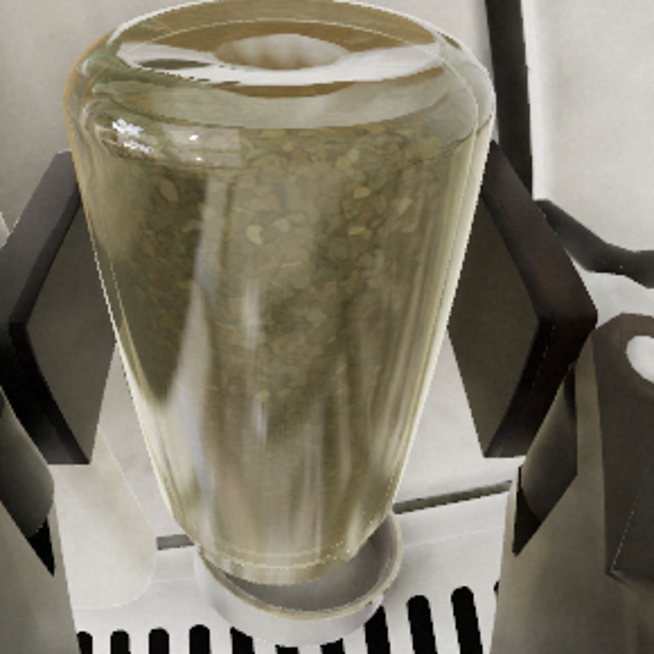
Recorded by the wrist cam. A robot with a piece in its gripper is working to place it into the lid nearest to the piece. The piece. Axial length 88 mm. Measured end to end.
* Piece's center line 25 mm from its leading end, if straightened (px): (298, 398)
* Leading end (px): (279, 493)
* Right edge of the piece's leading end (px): (378, 510)
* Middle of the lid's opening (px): (301, 529)
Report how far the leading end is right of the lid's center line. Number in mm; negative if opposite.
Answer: -6
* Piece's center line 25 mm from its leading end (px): (279, 418)
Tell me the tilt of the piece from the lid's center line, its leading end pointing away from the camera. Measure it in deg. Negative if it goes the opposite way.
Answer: 13
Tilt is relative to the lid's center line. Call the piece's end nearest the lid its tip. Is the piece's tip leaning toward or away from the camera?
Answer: It's leaning away from the camera.
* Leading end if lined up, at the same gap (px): (310, 495)
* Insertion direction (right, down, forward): [-0.12, 0.81, 0.58]
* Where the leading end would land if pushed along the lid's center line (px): (272, 527)
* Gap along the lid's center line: 11 mm
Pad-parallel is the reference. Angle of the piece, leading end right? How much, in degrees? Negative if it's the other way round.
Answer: -1
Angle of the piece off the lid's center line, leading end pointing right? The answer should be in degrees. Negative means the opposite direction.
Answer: 5
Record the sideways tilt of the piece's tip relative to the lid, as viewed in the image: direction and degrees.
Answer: Right, 5°
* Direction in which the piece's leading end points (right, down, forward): [0.01, 0.68, 0.73]
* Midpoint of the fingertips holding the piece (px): (277, 190)
